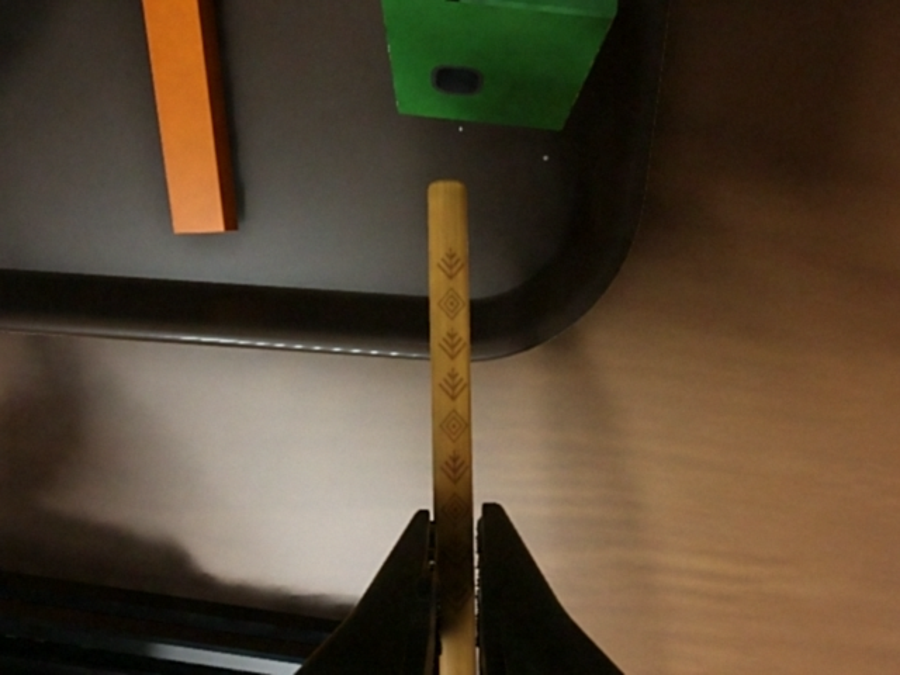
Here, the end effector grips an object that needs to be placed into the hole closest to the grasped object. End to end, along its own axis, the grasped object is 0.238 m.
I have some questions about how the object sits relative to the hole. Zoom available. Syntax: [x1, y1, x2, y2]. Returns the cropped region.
[250, 0, 640, 390]
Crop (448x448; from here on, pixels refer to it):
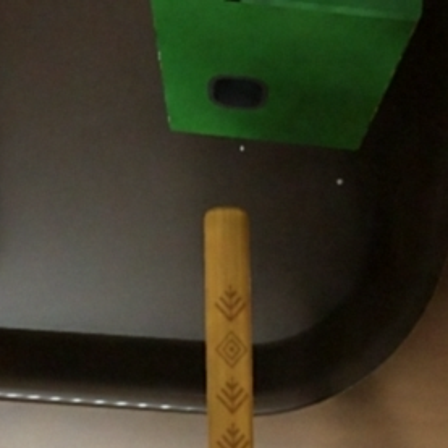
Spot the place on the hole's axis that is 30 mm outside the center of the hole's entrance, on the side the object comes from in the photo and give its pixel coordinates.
(217, 280)
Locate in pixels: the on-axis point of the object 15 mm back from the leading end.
(228, 306)
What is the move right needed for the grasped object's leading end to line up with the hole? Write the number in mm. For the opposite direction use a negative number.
-0.2
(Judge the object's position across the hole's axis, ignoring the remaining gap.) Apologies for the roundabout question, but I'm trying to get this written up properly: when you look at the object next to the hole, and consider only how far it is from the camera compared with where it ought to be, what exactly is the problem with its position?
It's too far from the camera
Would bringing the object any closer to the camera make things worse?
No
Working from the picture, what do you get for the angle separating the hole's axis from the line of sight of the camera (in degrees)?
60
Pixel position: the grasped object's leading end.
(226, 212)
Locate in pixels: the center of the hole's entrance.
(237, 93)
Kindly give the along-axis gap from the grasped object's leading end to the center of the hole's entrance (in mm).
18.2
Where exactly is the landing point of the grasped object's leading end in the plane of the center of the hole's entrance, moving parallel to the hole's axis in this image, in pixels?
(238, 103)
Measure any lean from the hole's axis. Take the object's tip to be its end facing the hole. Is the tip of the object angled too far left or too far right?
Too far left
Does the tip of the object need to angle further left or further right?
Further right
